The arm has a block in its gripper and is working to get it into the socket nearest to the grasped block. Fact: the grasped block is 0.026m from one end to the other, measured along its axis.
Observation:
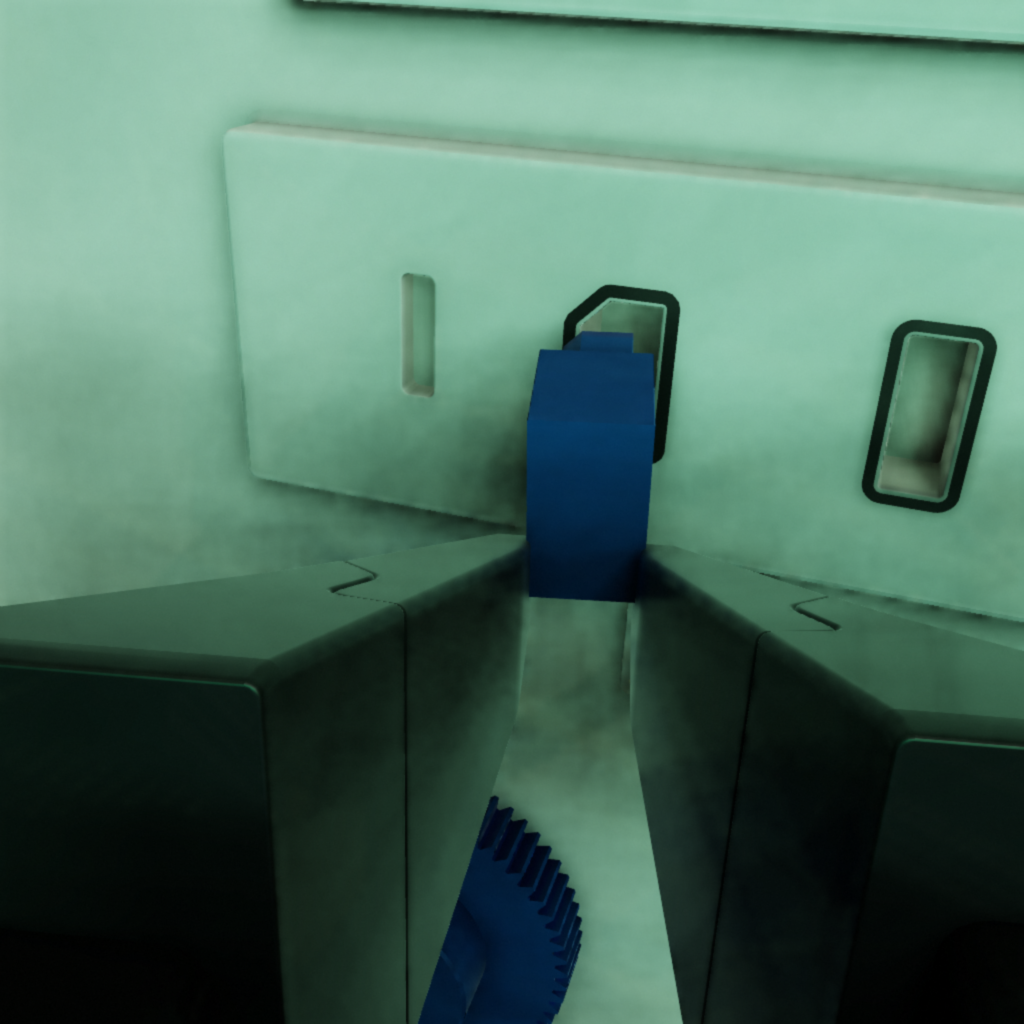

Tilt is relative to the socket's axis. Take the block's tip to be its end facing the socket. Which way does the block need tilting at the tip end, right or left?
Right

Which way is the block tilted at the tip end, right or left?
Left

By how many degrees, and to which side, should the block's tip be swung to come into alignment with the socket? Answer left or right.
13 degrees, right

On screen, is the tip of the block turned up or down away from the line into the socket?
up

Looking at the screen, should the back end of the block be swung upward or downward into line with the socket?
upward
